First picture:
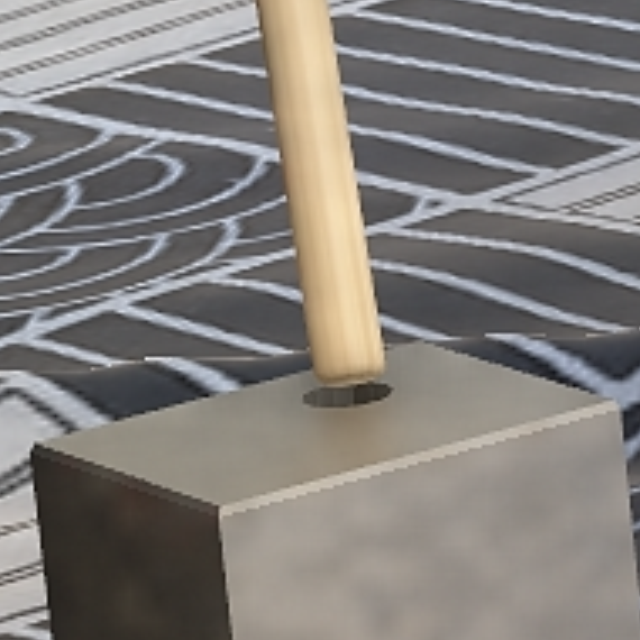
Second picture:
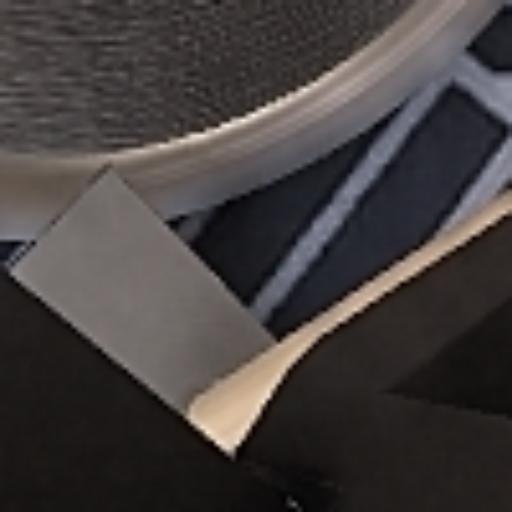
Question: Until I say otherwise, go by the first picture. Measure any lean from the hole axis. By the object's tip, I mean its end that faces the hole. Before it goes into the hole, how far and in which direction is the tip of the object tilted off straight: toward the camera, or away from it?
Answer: 26° toward the camera
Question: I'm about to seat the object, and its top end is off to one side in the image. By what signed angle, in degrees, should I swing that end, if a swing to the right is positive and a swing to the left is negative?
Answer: 3°
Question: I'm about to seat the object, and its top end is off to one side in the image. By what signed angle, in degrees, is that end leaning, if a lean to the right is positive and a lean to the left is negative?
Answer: -3°
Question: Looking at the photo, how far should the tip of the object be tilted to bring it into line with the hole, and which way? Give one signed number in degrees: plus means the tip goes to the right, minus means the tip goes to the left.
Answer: -3°
